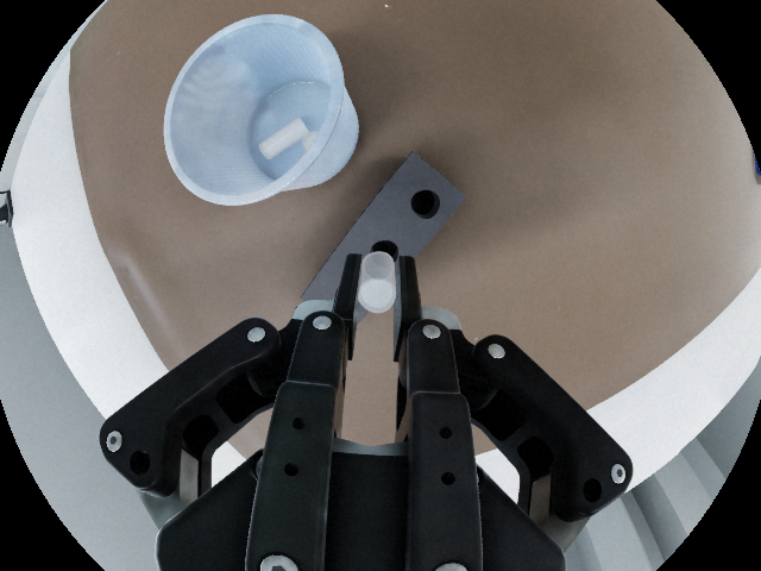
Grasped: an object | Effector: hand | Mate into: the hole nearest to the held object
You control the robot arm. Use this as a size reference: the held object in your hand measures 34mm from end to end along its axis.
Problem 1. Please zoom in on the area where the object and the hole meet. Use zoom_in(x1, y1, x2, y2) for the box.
zoom_in(310, 190, 430, 310)
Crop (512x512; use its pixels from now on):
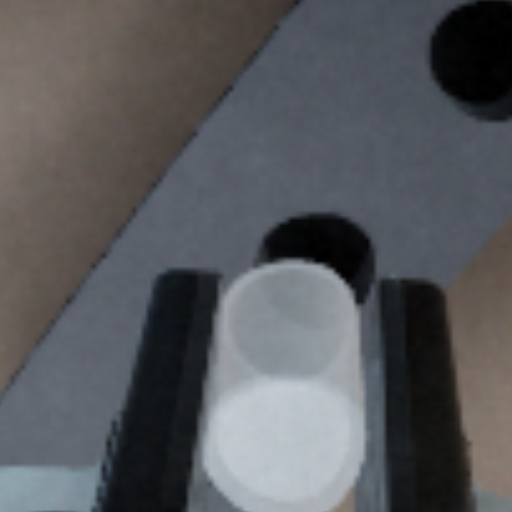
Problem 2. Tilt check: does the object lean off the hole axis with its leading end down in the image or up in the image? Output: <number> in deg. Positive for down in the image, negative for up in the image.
0
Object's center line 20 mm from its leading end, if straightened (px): (281, 388)
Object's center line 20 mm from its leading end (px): (286, 389)
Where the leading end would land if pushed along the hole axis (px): (299, 243)
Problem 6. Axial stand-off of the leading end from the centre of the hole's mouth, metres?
Hard to tell from this far: about 0.0290 to 0.0470 m. A closer look would help.
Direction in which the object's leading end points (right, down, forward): [0.01, -0.38, 0.93]
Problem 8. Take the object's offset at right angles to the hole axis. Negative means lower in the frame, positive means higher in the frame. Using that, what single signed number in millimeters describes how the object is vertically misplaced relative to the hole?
+4.1 mm
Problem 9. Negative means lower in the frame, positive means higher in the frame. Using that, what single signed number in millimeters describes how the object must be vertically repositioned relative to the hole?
-4.1 mm
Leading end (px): (289, 325)
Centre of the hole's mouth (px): (316, 270)
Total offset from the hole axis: 0.0048 m
